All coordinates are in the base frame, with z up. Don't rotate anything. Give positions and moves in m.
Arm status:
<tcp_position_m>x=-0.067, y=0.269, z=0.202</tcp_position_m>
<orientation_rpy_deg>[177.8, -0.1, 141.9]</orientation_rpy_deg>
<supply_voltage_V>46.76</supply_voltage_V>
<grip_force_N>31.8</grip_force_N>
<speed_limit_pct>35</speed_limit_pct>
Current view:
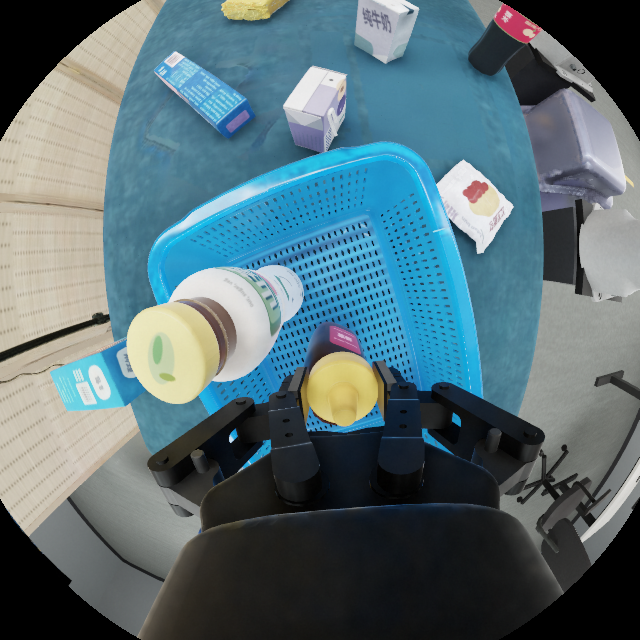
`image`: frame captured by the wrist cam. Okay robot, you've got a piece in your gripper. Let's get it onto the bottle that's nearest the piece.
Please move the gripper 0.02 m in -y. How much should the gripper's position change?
x=0.000, y=-0.020, z=0.000
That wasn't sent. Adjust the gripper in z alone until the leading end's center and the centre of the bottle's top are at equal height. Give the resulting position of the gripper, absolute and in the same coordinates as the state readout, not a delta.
x=-0.067, y=0.269, z=0.195
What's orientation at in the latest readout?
[177.8, -0.1, 141.9]
